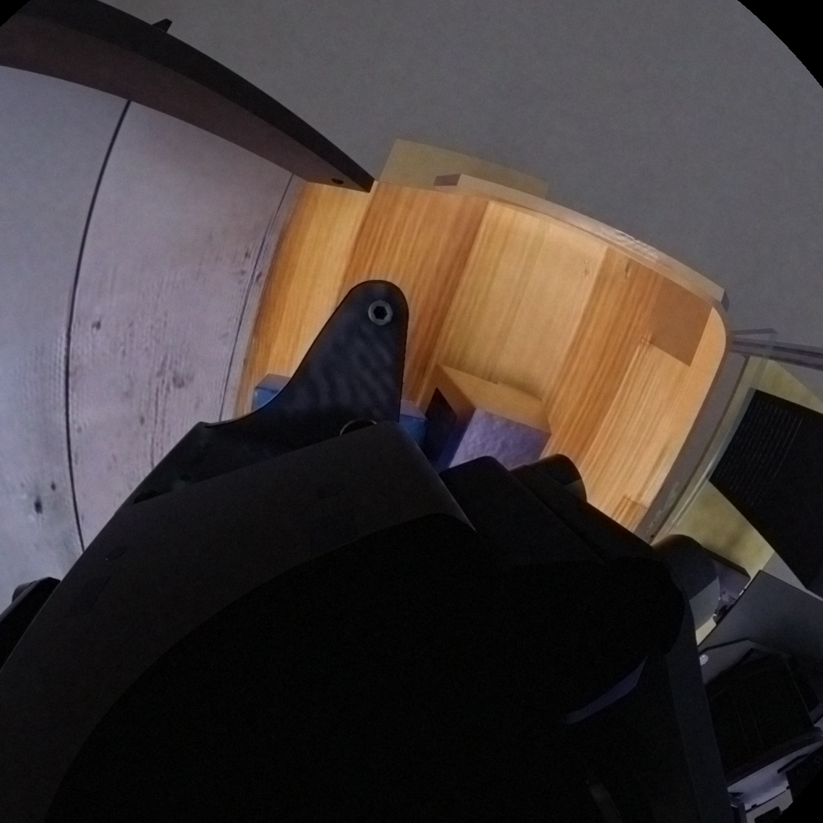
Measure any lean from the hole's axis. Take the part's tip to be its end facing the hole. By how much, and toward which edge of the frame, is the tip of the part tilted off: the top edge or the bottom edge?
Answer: 5° toward the top edge
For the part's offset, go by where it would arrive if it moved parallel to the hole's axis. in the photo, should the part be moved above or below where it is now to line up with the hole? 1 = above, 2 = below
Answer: 1
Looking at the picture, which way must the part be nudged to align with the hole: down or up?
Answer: Up
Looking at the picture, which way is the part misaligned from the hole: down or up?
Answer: Down
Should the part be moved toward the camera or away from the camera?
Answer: toward the camera
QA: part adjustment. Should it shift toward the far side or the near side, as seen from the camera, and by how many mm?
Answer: Near side, 10.7 mm
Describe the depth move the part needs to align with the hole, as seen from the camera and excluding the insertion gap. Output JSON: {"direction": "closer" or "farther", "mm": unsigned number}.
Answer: {"direction": "closer", "mm": 10.7}
